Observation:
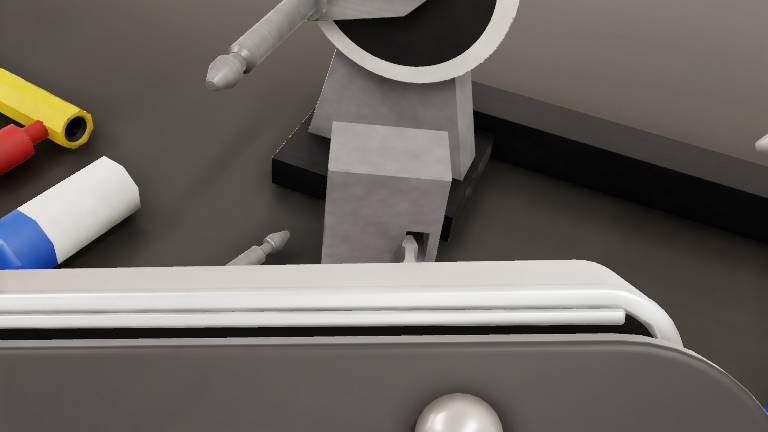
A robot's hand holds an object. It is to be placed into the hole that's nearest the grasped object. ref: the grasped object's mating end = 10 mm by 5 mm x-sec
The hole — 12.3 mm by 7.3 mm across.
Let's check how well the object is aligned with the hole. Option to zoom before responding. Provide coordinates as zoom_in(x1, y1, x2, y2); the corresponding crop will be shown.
zoom_in(370, 190, 470, 290)
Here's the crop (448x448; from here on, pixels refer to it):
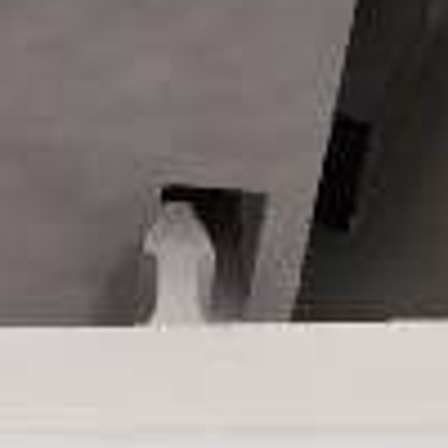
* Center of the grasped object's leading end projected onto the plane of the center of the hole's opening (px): (173, 230)
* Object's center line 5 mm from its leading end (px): (173, 285)
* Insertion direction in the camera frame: [0.01, -0.66, 0.75]
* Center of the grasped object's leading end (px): (173, 236)

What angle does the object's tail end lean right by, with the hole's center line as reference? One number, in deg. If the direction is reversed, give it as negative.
-0.9

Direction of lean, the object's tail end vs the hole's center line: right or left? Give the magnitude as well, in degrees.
Left, 0.9 degrees

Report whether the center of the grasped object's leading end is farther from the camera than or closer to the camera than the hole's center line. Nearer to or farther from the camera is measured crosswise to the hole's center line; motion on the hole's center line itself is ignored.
Closer

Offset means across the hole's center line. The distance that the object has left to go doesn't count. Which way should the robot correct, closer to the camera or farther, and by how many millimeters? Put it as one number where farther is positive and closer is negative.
+2.2 mm
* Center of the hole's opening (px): (204, 252)
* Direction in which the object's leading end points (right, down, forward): [0.02, -0.65, 0.76]

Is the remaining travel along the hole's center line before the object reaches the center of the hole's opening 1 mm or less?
Yes
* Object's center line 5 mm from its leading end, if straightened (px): (174, 286)

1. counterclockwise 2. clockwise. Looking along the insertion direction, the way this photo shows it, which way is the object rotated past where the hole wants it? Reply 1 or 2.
1
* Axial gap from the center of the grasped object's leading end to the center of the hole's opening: 0.6 mm
